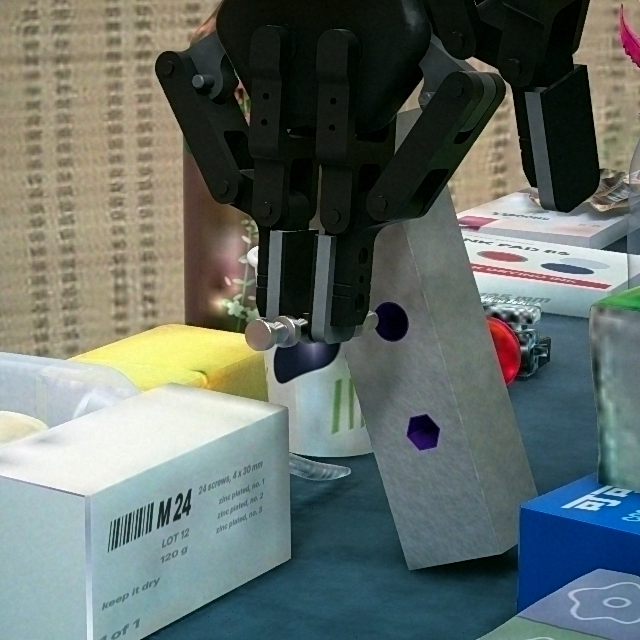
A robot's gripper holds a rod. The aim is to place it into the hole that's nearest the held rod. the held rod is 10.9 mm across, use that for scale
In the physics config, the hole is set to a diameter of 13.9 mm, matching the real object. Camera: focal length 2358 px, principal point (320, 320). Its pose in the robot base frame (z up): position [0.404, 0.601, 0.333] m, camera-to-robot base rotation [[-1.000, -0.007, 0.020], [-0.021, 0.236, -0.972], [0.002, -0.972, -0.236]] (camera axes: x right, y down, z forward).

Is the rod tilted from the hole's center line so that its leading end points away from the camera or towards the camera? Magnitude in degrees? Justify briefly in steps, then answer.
If it were straight, the rod would be seen about 32° from end-on
It's seen about 30° from end-on
Its rear end leans 32 - 30 = 2° towards the camera, so its leading end points away from the camera
So: 2° away
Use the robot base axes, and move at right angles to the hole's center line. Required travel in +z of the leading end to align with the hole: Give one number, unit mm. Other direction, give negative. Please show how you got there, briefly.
Move down in the image ≈ 3.6 mm, along [-0.40, 0.22, -0.89]
Move away from the camera ≈ 1.1 mm, along [0.78, -0.43, -0.45]
z: 3.6 × -0.89 + 1.1 × -0.45 = -3.7 mm
So: -3.7
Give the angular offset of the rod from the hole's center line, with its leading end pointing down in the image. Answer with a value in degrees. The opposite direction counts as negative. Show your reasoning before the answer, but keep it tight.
Leading end at (371, 319)
50 mm back along its center line: (301, 329)
If it were straight, that would be at (302, 348)
The difference has a component of 18.3 px up in the image
At about 2.88 px/mm, that's 18.3 / 2.88 = 6.4 mm
Its rear end leans asin(6.4 / 50) = 7° that way, so its leading end points down in the image
So: 7
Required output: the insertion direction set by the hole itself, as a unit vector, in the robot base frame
[-0.48, -0.88, 0.00]
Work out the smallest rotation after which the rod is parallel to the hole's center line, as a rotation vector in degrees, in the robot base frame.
[-7, 4, 1]
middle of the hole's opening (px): (390, 321)
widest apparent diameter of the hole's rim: 37 px
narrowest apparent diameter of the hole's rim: 32 px
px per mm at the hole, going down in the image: 2.7
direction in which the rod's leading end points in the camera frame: [0.51, -0.07, 0.86]
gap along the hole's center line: 13.6 mm
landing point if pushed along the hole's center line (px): (389, 312)
